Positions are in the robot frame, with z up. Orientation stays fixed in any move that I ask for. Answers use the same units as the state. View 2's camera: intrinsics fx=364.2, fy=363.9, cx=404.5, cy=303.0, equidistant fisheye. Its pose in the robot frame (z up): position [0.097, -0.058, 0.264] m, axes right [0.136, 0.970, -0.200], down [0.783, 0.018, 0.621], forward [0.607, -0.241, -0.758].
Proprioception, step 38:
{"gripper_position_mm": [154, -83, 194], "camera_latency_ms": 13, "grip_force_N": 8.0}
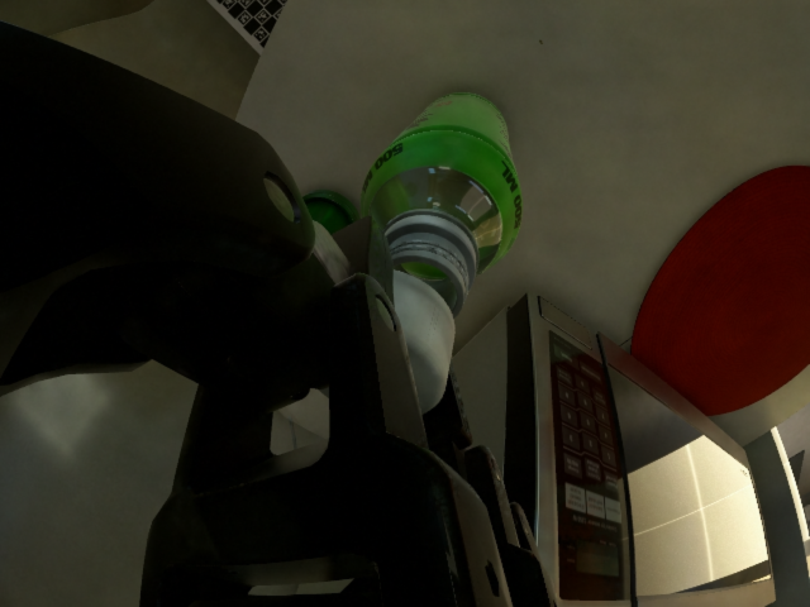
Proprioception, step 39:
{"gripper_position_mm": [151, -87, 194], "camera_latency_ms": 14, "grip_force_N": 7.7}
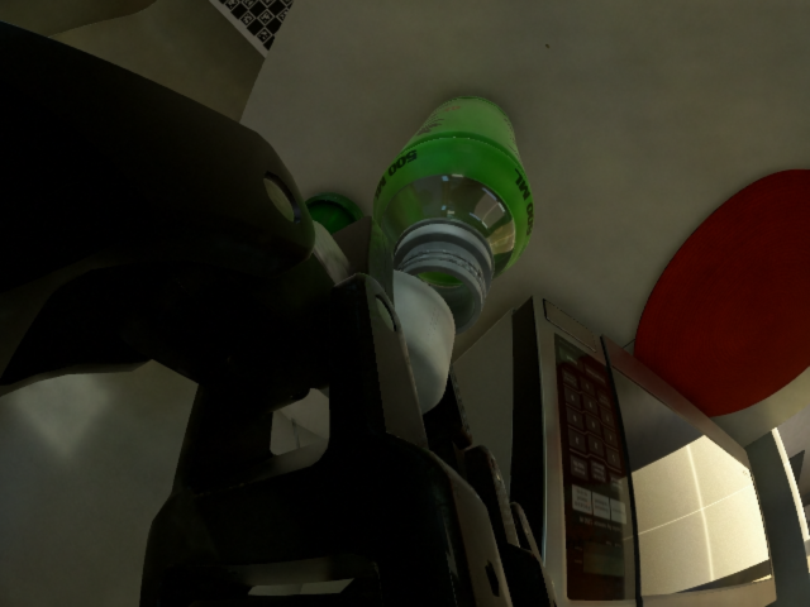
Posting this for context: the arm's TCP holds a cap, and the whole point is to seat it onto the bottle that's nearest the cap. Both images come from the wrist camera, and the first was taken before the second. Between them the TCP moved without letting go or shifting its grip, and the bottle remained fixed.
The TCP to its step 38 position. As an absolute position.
[154, -83, 194]

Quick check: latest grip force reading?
7.7 N
